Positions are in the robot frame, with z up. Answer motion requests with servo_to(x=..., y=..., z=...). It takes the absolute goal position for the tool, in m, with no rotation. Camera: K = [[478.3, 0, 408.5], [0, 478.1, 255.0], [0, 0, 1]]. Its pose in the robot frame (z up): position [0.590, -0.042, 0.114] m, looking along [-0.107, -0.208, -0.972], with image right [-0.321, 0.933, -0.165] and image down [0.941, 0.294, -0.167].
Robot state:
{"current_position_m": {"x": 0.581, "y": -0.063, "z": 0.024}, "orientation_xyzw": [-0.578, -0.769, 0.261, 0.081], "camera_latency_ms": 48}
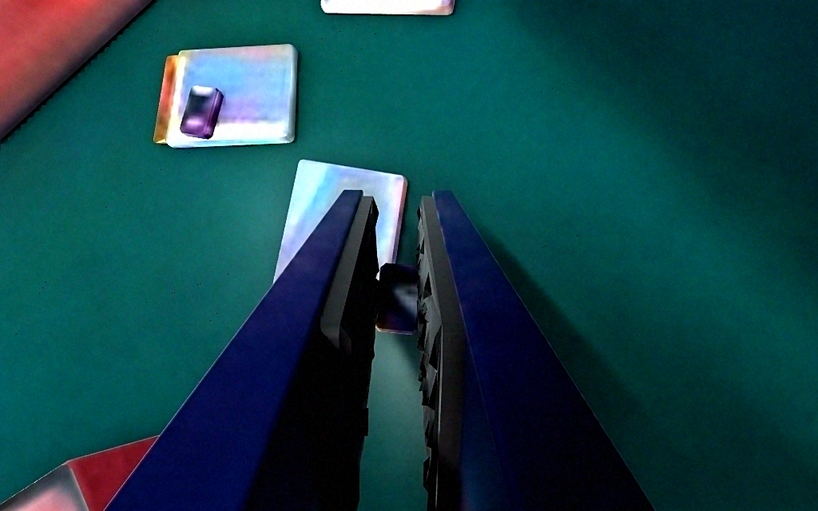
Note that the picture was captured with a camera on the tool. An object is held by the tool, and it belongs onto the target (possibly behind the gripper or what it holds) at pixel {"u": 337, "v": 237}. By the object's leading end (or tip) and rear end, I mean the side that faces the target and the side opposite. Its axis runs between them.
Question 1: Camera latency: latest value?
48 ms
